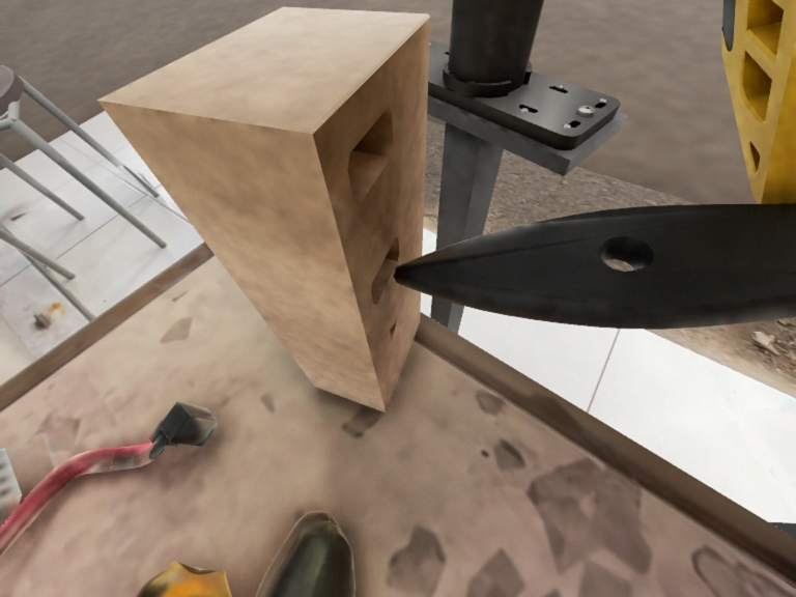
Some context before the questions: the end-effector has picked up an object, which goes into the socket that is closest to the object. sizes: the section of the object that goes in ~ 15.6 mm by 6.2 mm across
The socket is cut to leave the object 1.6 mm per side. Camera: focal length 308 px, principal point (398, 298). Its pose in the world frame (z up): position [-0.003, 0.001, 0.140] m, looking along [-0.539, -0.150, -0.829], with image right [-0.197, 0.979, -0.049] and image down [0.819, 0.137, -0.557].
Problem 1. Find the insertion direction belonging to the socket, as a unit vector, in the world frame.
[-0.15, -0.99, 0.00]
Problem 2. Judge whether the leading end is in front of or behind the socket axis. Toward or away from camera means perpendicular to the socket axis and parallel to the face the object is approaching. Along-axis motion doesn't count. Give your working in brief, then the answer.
Leading end at (395, 275), socket at (386, 270)
Gap along the axis ≈ 1.5 mm
Pushed straight in, it lands at (390, 273)
Its miss has a component of 4.9 px away from the viewer
Scale that way ≈ 1.05 px/mm
Offset = 4.9 / 1.05 = 4.7 mm
Answer: behind
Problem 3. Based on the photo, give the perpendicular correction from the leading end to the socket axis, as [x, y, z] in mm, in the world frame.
[2.3, -0.4, 4.1]
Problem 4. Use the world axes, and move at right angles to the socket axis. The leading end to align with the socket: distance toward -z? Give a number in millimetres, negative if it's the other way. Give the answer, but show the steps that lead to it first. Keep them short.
Move toward the bottom of the picture ≈ -0.5 mm, along [0.80, -0.12, -0.59]
Move away from the viewer ≈ -4.6 mm, along [-0.58, 0.09, -0.81]
z: -0.5 × -0.59 + -4.6 × -0.81 = 4.0 mm
Answer: -4.0
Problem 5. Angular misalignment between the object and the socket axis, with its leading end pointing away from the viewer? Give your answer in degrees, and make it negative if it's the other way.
3
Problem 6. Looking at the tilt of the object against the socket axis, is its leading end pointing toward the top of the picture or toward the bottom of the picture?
down
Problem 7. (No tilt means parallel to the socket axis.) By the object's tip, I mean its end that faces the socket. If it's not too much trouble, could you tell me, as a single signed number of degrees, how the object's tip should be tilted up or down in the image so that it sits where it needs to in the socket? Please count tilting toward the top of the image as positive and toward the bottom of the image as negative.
+16°
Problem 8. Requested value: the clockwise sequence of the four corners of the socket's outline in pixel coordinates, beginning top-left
(398, 232), (399, 257), (374, 309), (369, 287)
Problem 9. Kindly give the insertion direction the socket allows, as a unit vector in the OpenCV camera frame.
[-0.94, -0.26, 0.23]
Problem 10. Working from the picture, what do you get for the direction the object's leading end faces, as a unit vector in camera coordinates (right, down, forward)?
[-0.96, 0.02, 0.29]
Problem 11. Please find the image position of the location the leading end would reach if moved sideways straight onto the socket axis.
(391, 272)
